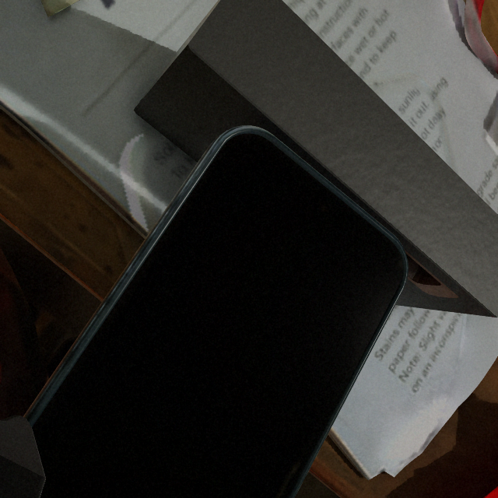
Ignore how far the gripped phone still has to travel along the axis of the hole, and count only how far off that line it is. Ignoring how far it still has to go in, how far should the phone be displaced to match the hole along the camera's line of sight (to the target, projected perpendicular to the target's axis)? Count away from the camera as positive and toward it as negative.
+22.6 mm
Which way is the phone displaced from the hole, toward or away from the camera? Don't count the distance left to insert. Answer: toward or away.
toward
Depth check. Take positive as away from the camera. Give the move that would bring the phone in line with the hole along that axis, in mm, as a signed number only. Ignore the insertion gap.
+22.6
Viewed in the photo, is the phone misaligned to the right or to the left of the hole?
Left
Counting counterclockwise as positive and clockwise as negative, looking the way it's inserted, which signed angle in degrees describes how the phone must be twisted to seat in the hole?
-3°
